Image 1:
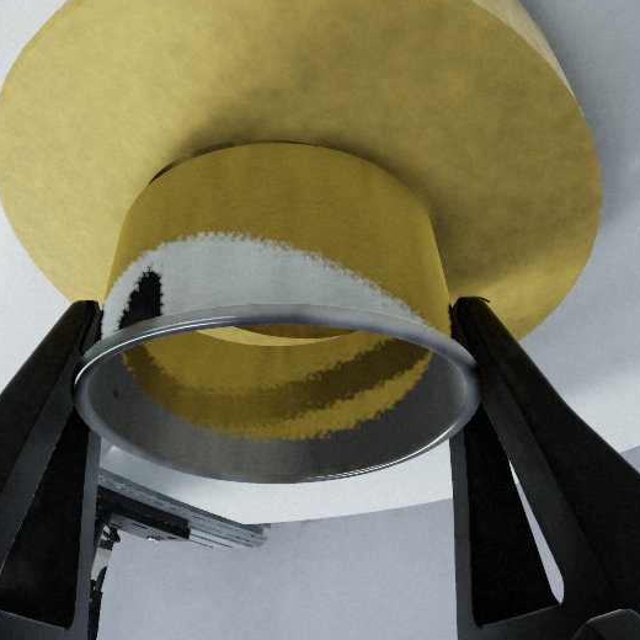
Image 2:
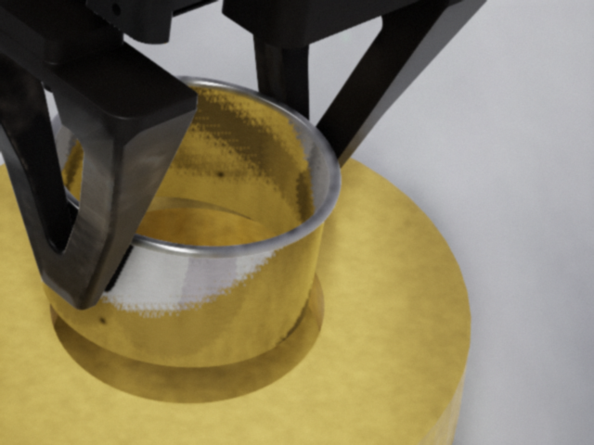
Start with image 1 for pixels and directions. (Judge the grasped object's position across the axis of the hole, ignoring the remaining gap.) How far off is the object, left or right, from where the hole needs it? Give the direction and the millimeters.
0.7 mm left
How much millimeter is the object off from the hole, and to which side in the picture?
0.7 mm to the left
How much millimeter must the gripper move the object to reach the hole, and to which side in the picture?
0.7 mm to the right
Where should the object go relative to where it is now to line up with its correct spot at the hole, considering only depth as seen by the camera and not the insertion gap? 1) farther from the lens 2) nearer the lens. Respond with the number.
1
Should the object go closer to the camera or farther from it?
Farther
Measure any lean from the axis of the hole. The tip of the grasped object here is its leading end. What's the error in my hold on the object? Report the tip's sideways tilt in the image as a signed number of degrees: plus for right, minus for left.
-8°
